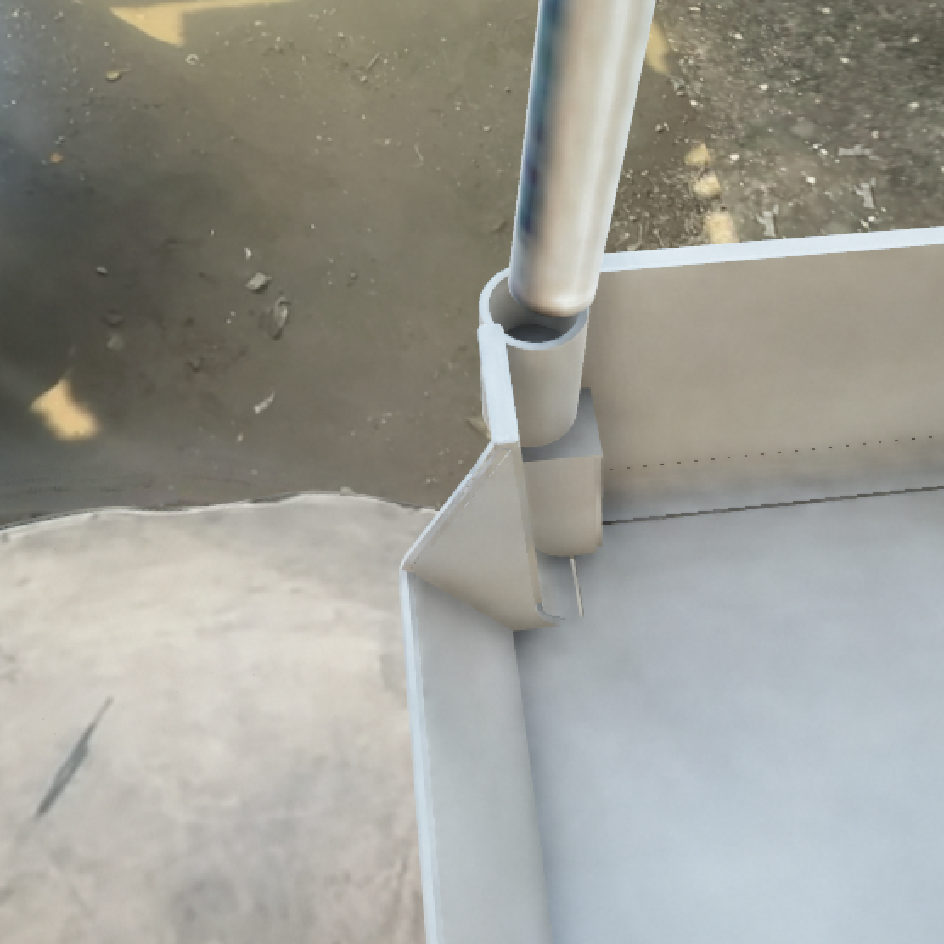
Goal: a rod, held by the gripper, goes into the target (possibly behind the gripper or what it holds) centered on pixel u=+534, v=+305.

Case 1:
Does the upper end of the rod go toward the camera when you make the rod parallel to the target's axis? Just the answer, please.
Yes

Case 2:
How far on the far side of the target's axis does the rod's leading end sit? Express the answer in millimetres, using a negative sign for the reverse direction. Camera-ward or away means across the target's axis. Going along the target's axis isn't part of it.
0

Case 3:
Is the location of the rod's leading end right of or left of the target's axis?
Right

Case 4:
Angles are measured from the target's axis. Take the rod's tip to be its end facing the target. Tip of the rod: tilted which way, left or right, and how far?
4° to the left

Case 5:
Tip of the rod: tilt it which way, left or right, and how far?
4° to the right
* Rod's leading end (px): (551, 288)
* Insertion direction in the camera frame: [-0.03, 0.45, 0.89]
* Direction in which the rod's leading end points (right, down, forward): [-0.11, 0.58, 0.81]
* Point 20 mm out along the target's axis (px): (538, 216)
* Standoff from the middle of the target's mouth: 4 mm
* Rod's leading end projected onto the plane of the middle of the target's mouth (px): (550, 304)
